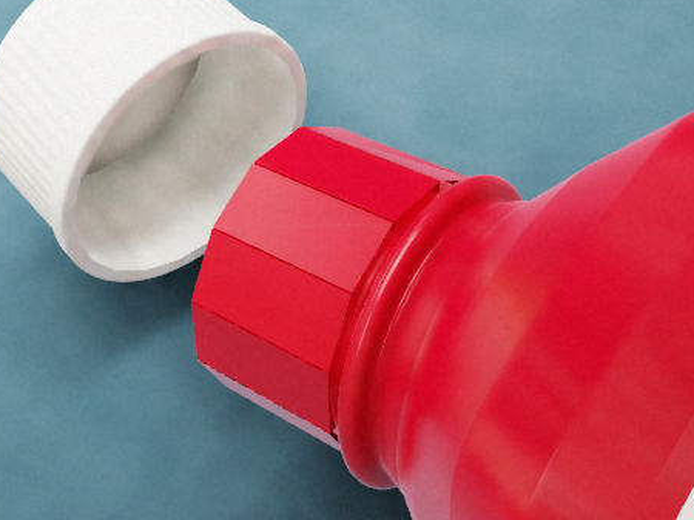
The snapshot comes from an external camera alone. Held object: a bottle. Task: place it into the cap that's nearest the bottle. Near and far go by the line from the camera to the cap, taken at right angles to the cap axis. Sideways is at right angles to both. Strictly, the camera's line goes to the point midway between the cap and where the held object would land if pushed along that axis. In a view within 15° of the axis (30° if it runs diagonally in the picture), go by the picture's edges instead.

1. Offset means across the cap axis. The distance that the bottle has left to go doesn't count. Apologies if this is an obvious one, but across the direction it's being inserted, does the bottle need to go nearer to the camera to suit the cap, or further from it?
nearer
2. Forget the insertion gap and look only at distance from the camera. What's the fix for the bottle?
Move it toward the camera.
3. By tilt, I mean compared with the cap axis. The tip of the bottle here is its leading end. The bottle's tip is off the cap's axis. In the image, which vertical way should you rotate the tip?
Up
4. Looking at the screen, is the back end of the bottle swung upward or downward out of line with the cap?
upward
